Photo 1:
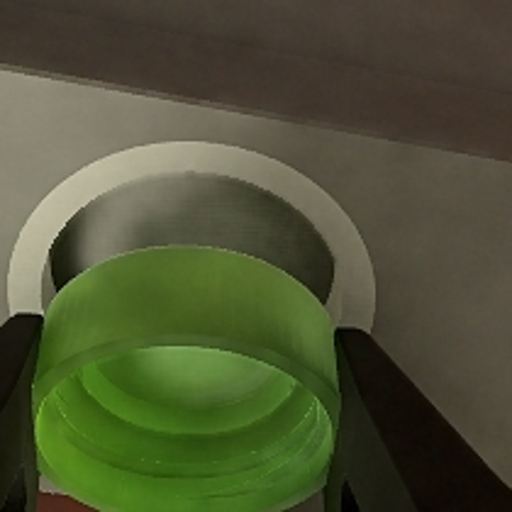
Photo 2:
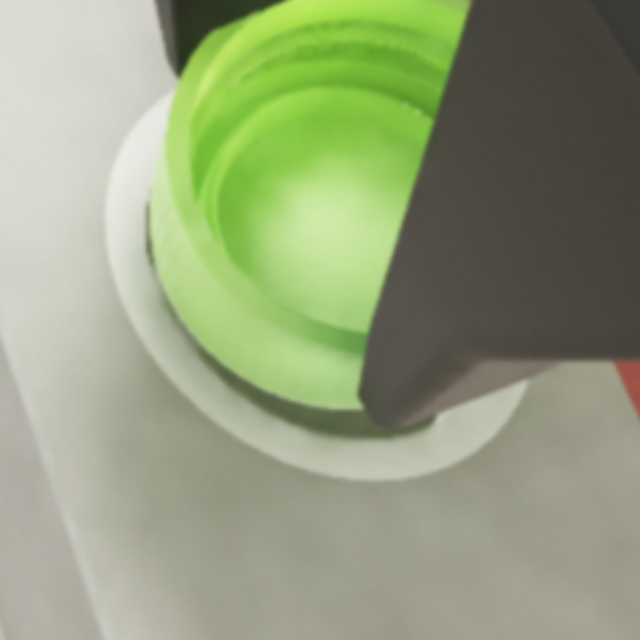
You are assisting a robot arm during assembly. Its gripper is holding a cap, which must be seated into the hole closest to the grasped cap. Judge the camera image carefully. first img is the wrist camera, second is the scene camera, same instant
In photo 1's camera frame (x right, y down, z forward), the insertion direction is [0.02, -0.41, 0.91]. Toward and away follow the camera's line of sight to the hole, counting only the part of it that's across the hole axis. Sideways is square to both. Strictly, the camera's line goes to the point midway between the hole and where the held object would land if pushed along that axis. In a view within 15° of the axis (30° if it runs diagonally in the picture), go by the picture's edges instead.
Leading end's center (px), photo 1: (188, 338)
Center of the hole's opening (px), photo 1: (191, 301)
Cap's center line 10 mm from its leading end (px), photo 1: (186, 418)
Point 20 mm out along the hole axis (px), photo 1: (188, 422)
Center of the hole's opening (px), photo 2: (324, 263)
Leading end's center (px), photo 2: (332, 237)
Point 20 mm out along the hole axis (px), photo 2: (452, 115)
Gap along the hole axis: 4.4 mm
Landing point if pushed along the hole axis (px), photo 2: (307, 266)
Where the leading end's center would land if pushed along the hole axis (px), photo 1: (189, 314)

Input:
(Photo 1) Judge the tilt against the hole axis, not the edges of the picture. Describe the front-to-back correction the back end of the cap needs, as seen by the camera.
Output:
Leaning toward the camera

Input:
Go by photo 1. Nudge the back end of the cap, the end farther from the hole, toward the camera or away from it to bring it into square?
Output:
Toward the camera

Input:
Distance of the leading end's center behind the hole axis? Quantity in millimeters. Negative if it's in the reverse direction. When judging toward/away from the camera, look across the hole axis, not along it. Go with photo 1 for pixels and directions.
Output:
1.7

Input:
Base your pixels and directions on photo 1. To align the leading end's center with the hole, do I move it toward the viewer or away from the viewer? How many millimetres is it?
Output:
Toward, 1.7 mm

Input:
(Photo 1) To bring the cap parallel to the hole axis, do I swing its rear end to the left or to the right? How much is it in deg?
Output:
0°

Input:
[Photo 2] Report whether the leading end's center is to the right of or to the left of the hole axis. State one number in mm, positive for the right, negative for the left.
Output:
-0.9

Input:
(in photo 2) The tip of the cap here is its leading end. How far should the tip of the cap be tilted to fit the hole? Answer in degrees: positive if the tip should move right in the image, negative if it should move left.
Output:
-6°

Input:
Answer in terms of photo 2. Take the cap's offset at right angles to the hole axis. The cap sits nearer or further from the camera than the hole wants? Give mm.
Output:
Nearer, 1.4 mm.

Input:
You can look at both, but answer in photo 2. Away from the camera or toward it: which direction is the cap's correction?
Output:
Away from the camera.
